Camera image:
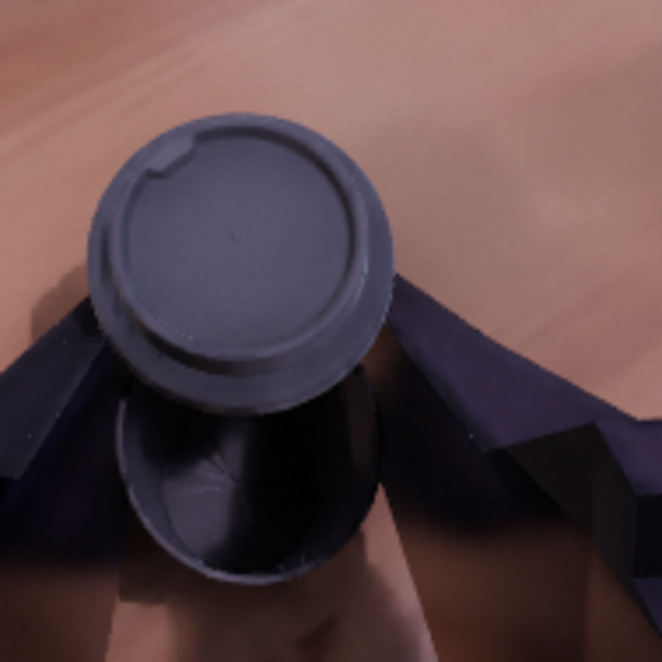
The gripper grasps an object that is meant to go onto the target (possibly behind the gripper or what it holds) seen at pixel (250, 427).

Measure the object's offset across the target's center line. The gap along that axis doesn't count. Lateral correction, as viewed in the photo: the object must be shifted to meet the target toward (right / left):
Right
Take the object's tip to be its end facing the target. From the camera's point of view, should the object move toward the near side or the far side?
Toward the near side.
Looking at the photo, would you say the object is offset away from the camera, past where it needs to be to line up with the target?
Yes
